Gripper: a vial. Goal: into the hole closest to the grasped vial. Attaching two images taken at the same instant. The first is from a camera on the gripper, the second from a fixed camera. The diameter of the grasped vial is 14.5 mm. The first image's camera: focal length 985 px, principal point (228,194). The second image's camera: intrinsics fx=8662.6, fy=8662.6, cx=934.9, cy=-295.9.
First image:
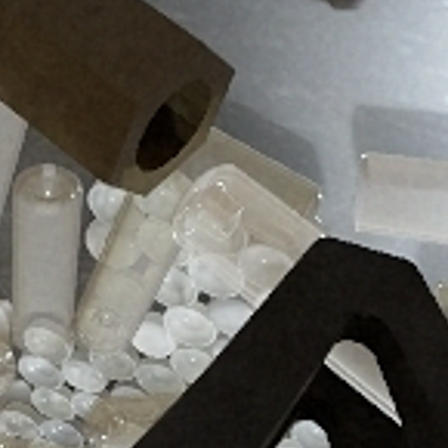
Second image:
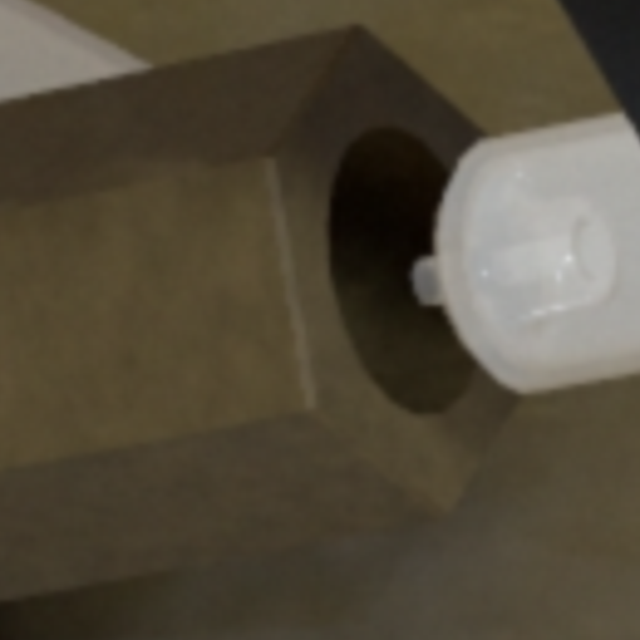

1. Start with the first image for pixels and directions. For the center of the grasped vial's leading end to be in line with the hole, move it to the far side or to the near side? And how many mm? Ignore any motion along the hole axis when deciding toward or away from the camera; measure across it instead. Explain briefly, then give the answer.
The first image: leading end at (176,181), hole at (174,126)
The second image: leading end at (424,282), hole at (407,269)
Let g be the gap along the axis, d the offset away from the first image's camera, and s the offset downward in the first image
s ≈ 6.5 mm
In the first image it looks 5.2 mm out along the axis: 0.92 g + 0.4 d - 0.01 s = 5.2
In the second image it looks 0.9 mm across the axis (down is positive): 0.99 d - 0.13 s = 0.9
Solving: g = 5.0 mm, d = 1.8 mm
Final answer: 1.8 mm to the near side
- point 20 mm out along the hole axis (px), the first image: (276,202)
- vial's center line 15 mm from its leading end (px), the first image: (251,240)
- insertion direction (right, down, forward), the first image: [-0.75, -0.58, 0.32]
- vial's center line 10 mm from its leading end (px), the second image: (576,253)
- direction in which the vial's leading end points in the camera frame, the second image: [-0.87, 0.19, 0.45]
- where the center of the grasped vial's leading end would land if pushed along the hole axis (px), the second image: (350,297)
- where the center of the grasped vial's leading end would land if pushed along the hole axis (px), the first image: (152,163)
